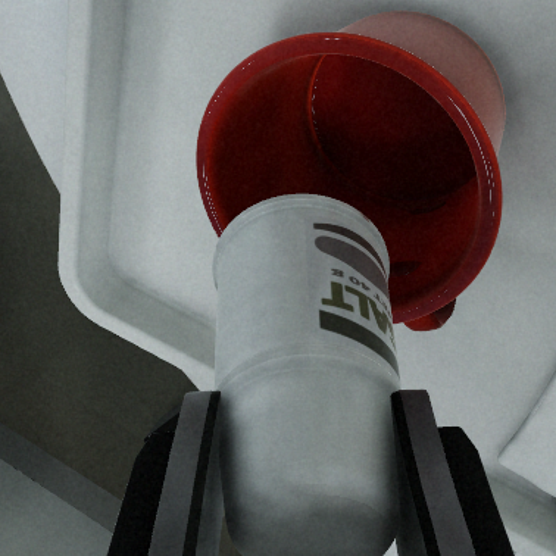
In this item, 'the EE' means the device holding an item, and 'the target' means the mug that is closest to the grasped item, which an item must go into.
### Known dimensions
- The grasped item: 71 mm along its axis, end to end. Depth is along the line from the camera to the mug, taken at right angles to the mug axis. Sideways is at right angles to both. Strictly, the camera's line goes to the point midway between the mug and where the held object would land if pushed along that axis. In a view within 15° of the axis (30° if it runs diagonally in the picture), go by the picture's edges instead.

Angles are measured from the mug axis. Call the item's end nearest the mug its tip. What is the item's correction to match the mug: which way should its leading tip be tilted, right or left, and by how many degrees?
Right, 22 degrees
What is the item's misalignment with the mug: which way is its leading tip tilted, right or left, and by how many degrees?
Left, 22 degrees
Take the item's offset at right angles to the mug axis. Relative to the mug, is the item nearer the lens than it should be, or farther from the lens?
Farther
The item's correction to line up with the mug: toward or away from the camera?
Toward
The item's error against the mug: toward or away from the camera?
Away
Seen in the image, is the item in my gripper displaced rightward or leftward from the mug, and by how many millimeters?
Rightward, 5.5 mm
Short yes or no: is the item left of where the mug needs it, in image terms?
No
